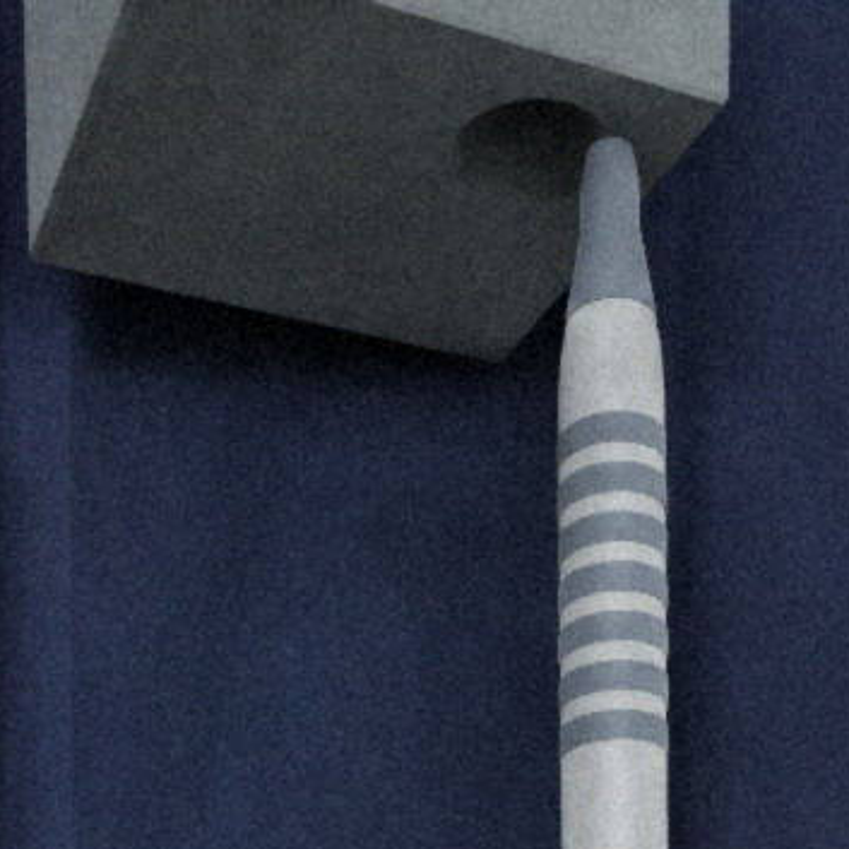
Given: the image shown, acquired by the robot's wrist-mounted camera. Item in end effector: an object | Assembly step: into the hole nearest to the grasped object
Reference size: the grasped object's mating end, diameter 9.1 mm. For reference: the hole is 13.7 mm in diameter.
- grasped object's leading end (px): (609, 145)
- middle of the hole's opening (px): (530, 153)
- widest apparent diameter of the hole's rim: 161 px
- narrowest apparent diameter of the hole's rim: 104 px
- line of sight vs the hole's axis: 58 degrees
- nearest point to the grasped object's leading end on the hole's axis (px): (530, 178)
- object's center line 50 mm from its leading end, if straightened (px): (608, 759)
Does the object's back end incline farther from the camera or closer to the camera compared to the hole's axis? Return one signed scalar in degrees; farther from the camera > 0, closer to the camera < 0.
-2
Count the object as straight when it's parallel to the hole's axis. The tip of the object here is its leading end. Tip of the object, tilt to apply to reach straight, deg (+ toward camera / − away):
2°
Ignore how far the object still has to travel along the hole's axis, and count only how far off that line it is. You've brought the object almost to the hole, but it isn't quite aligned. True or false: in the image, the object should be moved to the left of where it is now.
True
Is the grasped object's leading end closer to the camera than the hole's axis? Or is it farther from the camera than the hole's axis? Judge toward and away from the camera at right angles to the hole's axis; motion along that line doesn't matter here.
closer
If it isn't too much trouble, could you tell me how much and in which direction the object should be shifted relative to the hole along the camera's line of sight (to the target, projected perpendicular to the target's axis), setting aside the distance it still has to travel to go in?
3.4 mm away from the camera
